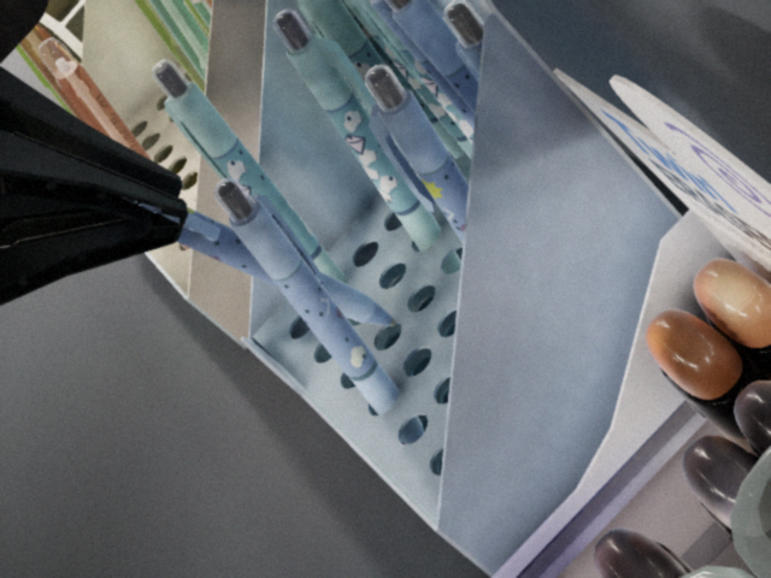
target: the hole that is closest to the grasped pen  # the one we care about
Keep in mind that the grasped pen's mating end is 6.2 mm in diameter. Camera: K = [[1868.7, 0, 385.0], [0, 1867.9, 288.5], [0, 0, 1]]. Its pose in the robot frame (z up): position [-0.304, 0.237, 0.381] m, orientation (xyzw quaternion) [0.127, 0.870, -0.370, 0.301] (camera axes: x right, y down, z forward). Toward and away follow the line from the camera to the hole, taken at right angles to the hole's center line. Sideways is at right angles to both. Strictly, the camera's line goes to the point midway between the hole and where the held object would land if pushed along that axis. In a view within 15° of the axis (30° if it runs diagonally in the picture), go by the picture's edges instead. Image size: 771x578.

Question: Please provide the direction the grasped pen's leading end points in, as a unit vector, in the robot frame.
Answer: [-0.13, -0.22, -0.97]
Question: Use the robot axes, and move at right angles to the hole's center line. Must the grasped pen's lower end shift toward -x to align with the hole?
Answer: No
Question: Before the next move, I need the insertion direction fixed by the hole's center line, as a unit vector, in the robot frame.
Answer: [0.00, 0.00, -1.00]
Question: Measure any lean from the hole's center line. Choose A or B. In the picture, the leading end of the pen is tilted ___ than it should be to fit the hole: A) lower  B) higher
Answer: B
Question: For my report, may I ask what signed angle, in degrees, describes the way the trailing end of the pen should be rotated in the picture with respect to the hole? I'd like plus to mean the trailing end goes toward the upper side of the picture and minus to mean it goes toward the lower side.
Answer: +13°
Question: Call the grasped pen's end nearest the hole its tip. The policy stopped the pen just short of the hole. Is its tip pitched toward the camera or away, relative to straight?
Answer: Its tip is pitched away from the camera.
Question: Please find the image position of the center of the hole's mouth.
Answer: (387,336)
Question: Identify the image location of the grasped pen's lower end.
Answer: (393,322)
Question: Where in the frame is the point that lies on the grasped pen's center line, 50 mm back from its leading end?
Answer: (284,272)
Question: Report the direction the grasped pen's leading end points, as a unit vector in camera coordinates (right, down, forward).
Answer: [0.70, 0.34, 0.63]
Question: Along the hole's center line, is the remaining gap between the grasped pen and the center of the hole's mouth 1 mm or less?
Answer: Yes
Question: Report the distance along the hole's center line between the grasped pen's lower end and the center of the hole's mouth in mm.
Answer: 1 mm
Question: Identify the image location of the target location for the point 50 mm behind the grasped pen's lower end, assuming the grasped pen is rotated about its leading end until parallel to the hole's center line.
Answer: (298,236)
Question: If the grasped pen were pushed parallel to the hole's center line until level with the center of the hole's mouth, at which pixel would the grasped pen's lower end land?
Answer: (395,324)
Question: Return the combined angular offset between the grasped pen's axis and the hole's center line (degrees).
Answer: 15°
